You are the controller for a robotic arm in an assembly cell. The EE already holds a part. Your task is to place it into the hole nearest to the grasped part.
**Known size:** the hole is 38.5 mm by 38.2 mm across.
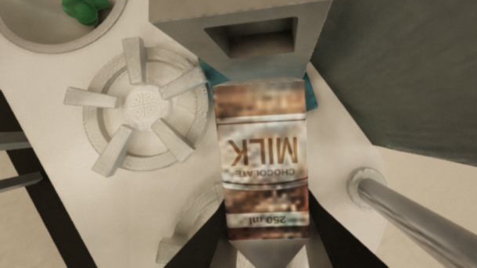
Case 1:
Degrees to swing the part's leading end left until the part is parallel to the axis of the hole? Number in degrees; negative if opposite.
0
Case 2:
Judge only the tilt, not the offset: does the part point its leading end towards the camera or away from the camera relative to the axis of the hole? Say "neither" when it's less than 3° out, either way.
Towards
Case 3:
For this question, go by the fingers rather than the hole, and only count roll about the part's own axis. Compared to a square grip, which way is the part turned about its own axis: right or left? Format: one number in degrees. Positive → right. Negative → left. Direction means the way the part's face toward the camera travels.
-1
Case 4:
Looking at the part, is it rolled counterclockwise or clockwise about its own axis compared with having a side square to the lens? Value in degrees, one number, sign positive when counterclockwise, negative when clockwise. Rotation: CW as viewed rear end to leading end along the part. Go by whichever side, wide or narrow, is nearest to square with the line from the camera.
3
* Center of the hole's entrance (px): [256, 42]
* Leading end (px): [260, 80]
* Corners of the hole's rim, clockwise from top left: [202, 28], [298, 16], [294, 52], [230, 58]
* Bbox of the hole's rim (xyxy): [202, 16, 298, 58]
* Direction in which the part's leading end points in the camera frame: [-0.07, -0.99, -0.16]
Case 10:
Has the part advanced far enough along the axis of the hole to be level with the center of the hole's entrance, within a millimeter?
No
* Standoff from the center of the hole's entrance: 18.7 mm
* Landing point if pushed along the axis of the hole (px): [257, 44]
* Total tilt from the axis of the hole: 16°
